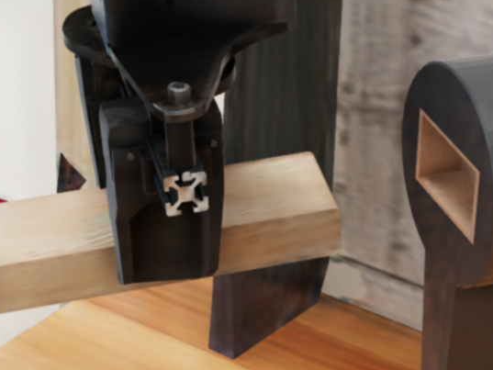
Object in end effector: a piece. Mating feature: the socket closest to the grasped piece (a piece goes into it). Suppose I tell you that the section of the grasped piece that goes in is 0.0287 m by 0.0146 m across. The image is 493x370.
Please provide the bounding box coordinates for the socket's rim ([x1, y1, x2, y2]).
[418, 114, 476, 237]
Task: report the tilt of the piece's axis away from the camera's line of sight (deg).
79 degrees
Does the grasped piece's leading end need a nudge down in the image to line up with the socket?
no
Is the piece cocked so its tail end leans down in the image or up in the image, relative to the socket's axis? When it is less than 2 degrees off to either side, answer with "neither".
neither
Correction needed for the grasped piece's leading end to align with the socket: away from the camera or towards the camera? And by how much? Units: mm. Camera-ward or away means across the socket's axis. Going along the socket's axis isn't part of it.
towards, 22 mm
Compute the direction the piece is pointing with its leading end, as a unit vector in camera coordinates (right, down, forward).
[0.97, -0.17, 0.19]
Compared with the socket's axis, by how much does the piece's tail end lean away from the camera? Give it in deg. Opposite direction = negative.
9
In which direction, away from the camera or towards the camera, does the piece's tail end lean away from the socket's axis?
away
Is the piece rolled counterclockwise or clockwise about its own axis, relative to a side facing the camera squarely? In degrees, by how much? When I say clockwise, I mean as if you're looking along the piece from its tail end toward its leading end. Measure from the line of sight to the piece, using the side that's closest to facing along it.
clockwise, 34 degrees
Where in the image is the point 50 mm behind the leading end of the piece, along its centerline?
[140, 234]
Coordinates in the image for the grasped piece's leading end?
[328, 201]
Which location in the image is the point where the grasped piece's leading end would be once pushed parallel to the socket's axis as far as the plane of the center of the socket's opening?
[414, 187]
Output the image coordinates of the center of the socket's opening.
[446, 175]
